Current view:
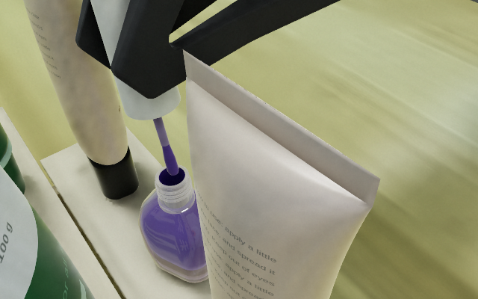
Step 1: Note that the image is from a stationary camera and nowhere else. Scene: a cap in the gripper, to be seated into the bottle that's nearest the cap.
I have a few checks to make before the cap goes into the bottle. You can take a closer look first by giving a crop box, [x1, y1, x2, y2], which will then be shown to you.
[110, 110, 220, 220]
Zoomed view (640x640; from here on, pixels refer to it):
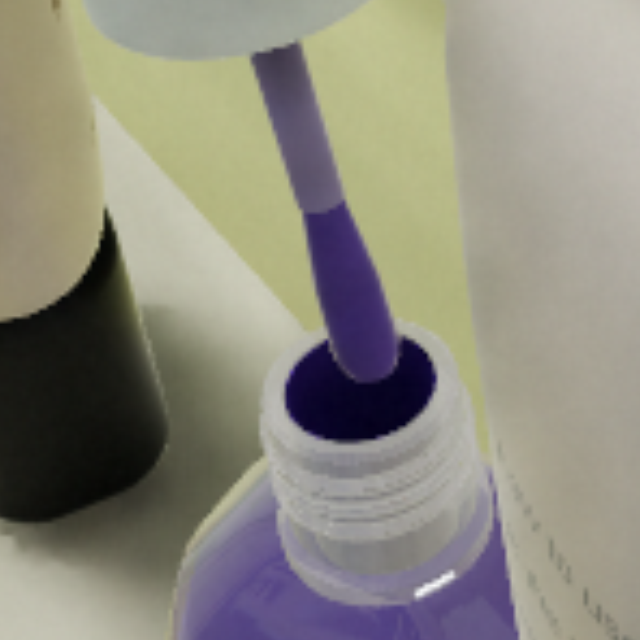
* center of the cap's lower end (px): (372, 366)
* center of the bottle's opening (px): (359, 384)
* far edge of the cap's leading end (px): (368, 345)
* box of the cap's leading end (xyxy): [340, 344, 405, 389]
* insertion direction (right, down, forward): [0.03, 0.72, 0.70]
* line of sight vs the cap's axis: 52°
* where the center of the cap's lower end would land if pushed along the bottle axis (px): (382, 412)

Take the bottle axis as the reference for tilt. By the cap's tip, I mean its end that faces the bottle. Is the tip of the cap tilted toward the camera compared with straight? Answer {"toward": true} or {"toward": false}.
{"toward": true}

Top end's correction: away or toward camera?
toward

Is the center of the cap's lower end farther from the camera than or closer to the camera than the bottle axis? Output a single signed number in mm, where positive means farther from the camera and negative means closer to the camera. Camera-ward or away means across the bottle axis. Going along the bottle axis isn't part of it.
-3

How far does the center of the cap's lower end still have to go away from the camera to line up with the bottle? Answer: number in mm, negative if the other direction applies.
+3

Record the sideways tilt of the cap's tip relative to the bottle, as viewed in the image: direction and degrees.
Right, 4°
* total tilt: 9°
